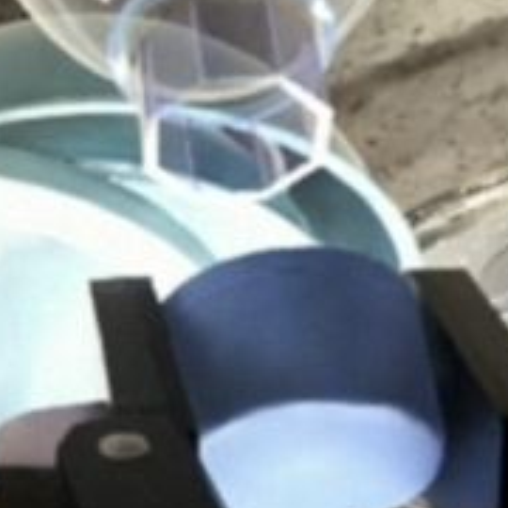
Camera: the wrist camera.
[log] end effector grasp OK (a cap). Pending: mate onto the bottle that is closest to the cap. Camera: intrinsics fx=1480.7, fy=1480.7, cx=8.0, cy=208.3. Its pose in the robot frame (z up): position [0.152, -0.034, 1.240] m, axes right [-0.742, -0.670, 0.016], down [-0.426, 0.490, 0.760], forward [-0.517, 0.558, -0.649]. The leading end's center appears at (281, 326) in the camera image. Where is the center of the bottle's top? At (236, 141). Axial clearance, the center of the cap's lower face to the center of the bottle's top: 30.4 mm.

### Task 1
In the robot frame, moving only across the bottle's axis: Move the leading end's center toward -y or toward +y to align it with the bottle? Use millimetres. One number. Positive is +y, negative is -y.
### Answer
2.4
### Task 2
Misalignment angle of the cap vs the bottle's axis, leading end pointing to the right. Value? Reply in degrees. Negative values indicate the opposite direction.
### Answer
0
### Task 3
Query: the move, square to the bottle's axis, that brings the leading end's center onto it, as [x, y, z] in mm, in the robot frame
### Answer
[-0.3, 2.4, 0.0]
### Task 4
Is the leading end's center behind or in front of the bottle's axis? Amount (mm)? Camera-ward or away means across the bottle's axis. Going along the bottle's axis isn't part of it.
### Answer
1.6 mm in front
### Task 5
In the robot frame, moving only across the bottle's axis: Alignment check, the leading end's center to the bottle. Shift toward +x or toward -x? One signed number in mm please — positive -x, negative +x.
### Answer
0.3
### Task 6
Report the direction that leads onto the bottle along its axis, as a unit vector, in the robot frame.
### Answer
[0.00, 0.00, -1.00]
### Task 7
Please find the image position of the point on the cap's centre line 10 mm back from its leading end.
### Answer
(293, 402)
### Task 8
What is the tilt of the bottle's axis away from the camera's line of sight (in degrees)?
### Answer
48
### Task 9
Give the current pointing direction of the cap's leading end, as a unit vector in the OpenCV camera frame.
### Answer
[-0.02, -0.77, 0.63]
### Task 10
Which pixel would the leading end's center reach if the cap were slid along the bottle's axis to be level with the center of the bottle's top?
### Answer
(248, 130)
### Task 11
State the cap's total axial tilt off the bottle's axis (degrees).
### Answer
1
